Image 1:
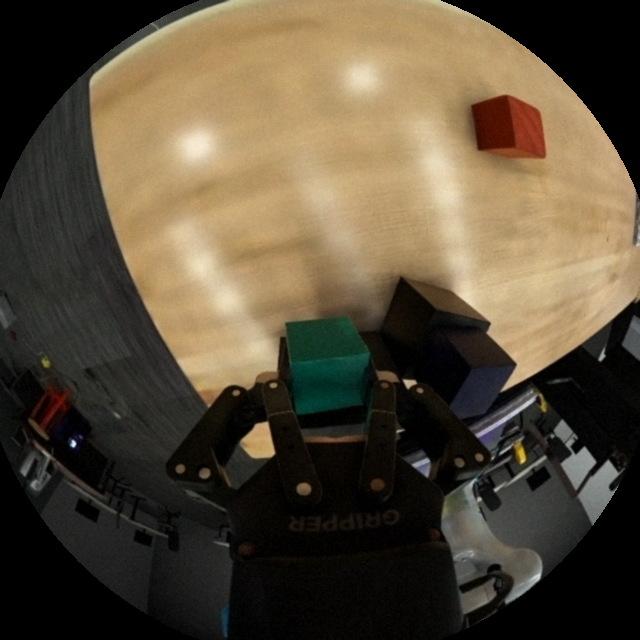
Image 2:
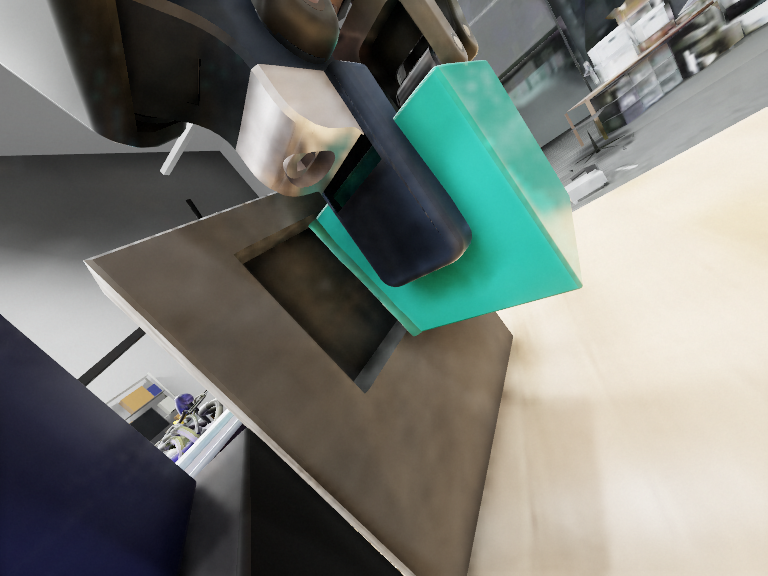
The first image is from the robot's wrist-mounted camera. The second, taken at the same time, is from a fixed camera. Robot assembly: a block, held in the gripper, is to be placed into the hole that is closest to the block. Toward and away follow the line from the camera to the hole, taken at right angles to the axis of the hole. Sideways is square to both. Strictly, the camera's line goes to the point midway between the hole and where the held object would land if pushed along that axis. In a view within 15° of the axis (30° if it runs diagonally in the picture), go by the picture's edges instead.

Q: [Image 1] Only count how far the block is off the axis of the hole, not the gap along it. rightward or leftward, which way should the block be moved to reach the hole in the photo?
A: rightward
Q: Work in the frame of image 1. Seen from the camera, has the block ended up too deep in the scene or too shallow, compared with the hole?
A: Too shallow
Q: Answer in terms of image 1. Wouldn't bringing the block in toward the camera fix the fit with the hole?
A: No
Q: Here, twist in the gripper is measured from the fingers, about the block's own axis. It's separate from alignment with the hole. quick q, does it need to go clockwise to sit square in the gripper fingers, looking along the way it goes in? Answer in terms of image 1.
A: yes
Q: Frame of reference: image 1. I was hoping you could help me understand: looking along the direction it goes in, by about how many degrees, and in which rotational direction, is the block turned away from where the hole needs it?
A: 5.6° counterclockwise
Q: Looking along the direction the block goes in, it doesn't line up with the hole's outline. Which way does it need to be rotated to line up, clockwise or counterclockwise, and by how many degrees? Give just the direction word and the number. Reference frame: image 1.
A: clockwise 5.6
